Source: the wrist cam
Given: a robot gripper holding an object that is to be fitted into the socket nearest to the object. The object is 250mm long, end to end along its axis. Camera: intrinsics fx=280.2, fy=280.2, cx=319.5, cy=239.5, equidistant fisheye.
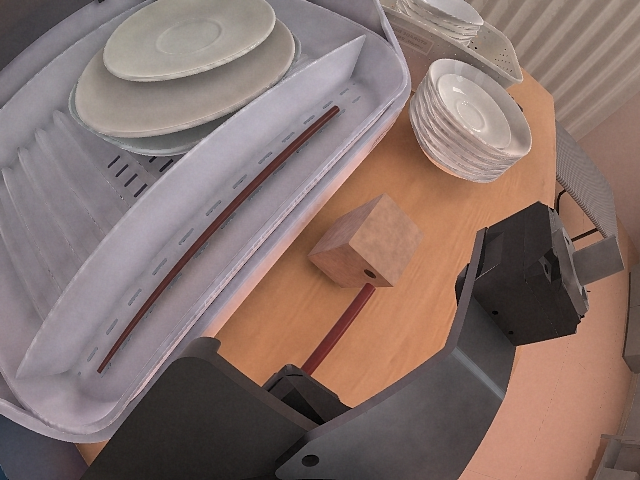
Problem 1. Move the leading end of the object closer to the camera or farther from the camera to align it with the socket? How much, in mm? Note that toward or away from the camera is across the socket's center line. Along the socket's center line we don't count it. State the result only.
2 mm farther
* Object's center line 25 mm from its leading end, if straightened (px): (344, 325)
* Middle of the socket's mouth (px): (370, 274)
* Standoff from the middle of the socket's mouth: 6 mm
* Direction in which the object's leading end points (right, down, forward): [0.61, -0.72, 0.34]
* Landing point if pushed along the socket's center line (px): (377, 277)
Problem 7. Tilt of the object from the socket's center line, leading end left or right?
Right
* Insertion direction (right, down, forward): [0.58, -0.73, 0.36]
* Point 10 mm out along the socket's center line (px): (360, 288)
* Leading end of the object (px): (370, 286)
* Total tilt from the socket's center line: 2 degrees
